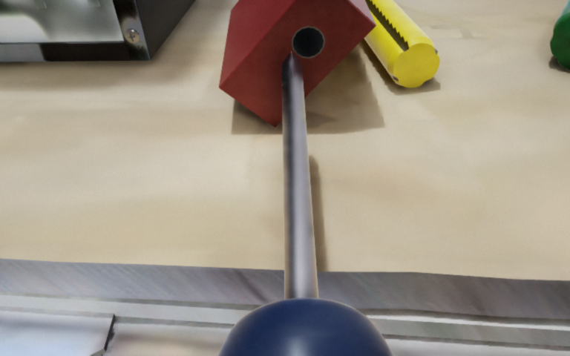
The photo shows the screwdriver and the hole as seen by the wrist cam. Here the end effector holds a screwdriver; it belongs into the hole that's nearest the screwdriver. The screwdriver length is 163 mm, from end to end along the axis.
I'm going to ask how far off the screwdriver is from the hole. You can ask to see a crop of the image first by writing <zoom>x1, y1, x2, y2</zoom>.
<zoom>200, 0, 360, 160</zoom>
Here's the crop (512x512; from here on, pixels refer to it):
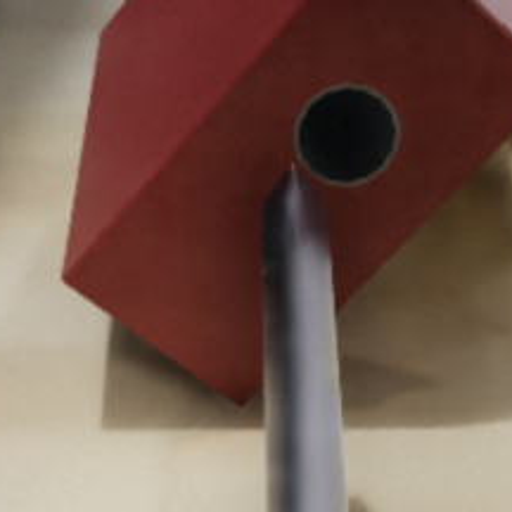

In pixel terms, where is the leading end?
[293, 170]

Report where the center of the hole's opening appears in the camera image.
[347, 136]

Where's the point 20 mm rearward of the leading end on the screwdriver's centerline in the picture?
[298, 322]

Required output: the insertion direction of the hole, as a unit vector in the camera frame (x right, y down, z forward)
[-0.03, -0.62, 0.78]

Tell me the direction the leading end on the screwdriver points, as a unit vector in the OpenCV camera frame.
[-0.01, -0.68, 0.74]

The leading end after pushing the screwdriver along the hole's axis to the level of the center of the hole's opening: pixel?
[288, 114]

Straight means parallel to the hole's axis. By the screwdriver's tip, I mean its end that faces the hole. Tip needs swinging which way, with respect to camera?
Away from the camera.

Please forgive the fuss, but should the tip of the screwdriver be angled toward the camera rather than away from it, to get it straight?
No

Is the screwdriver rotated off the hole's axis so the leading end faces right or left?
Right

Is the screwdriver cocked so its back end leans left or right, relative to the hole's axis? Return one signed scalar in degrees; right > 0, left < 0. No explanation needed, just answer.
-1.6

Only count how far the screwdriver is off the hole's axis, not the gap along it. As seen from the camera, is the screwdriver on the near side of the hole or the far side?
near

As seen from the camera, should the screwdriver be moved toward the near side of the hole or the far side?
far

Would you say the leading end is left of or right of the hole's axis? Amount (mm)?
Left, 4.5 mm

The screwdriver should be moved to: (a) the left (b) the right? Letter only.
b
